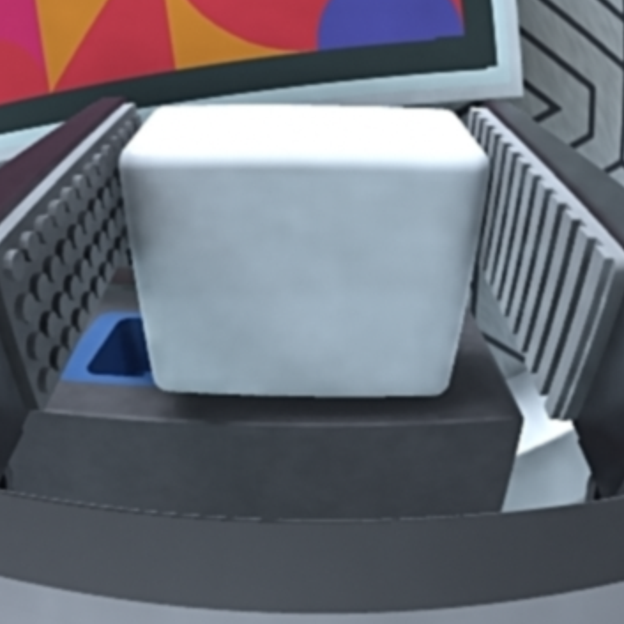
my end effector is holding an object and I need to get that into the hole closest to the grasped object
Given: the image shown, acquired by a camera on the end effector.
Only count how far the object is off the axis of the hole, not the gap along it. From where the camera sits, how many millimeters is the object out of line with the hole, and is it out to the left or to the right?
17.5 mm, to the right
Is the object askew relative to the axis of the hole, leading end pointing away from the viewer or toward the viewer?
Away
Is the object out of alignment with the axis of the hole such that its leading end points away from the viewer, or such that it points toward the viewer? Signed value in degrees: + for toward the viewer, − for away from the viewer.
-11
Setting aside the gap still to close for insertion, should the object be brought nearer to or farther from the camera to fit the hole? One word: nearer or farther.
farther
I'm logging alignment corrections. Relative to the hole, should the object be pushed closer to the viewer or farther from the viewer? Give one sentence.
It should be pushed farther from the viewer.
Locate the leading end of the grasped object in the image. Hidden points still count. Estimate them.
[301, 358]
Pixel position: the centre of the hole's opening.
[222, 347]
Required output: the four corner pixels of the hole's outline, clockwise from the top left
[120, 317], [347, 319], [353, 381], [82, 373]
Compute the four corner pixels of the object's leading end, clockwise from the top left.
[178, 318], [426, 322], [446, 399], [155, 395]
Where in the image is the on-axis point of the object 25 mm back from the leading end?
[303, 256]
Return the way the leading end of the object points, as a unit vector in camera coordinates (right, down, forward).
[0.00, 0.88, 0.48]
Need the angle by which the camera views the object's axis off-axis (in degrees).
49
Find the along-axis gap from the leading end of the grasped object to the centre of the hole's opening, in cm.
0.61
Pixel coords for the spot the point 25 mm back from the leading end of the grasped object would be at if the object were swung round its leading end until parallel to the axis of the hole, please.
[299, 245]
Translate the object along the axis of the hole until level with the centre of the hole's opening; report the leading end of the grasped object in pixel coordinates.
[302, 382]
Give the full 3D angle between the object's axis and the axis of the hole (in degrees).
11
